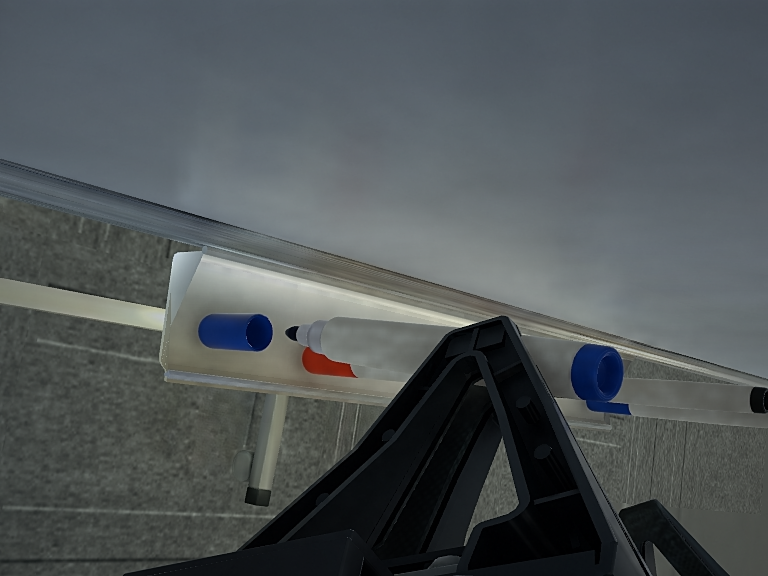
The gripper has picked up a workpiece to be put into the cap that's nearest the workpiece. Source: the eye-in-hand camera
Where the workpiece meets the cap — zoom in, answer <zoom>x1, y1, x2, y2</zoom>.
<zoom>140, 220, 390, 470</zoom>
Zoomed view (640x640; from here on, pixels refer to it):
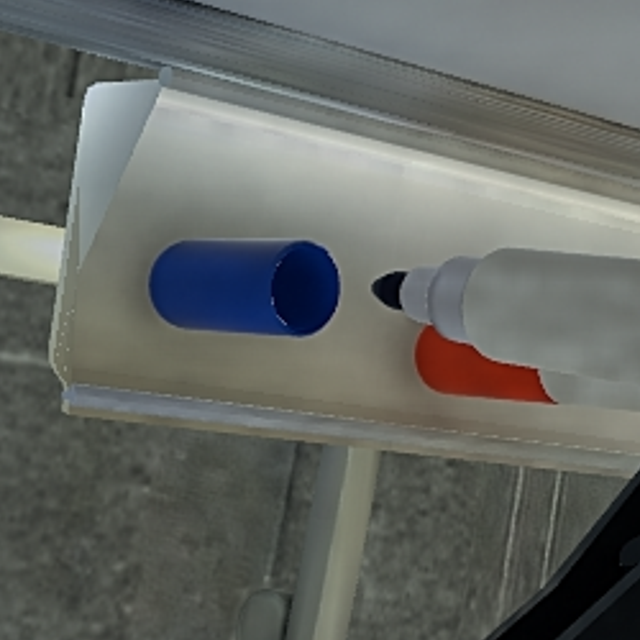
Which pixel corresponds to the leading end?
[376, 287]
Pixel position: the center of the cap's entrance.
[304, 288]
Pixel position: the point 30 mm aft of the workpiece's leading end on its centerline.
[573, 313]
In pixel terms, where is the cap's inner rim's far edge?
[335, 290]
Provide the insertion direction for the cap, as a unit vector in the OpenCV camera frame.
[-0.74, -0.01, 0.67]
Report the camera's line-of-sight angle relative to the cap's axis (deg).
40°
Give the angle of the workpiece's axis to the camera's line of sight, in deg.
37°
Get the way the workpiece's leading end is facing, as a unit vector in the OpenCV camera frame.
[-0.68, -0.04, 0.74]
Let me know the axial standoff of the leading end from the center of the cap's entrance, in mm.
22.7 mm
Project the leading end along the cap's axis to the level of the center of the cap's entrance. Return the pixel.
[234, 277]
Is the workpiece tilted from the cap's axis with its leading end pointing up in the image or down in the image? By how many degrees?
Up, 2°
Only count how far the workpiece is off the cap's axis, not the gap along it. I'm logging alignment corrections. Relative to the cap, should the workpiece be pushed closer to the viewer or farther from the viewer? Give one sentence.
It should be pushed farther from the viewer.
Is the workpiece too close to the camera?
Yes.
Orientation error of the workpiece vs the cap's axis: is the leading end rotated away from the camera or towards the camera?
Away
